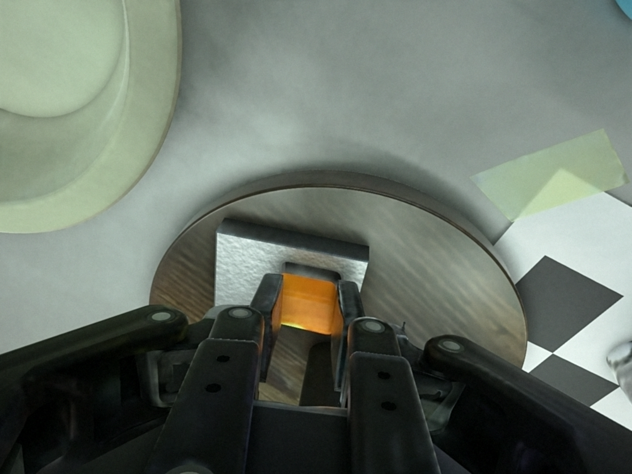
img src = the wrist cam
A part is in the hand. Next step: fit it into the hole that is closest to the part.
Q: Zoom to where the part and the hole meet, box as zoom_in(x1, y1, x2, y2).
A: zoom_in(250, 240, 350, 340)
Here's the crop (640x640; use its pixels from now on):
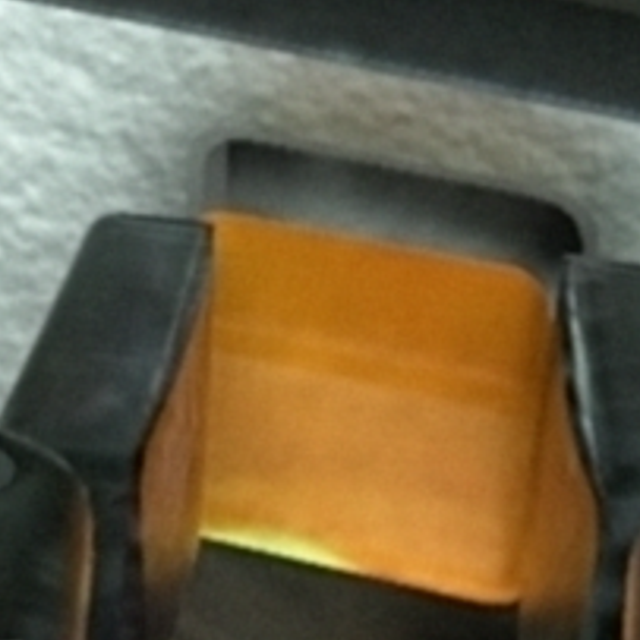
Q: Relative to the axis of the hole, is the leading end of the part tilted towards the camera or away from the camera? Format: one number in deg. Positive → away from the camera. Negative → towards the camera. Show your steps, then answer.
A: Leading end at (368, 343)
10 mm back along its center line: (343, 447)
If it were straight, that would be at (343, 459)
The difference has a component of 12.2 px towards the camera
At about 13.66 px/mm, that's 12.2 / 13.66 = 0.9 mm
Its tail end leans asin(0.9 / 10) = 5° that way, so its leading end points away from the camera
Answer: 5
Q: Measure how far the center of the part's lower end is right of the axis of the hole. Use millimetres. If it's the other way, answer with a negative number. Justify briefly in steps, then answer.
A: Leading end at (368, 343), hole at (389, 287)
Gap along the axis ≈ 4.7 mm
Pushed straight in, it lands at (380, 292)
Its miss has a component of 8.2 px left
Scale that way ≈ 16.86 px/mm
Offset = 8.2 / 16.86 = 0.5 mm
Answer: -0.5
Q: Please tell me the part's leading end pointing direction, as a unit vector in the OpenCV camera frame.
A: [0.12, -0.45, 0.89]
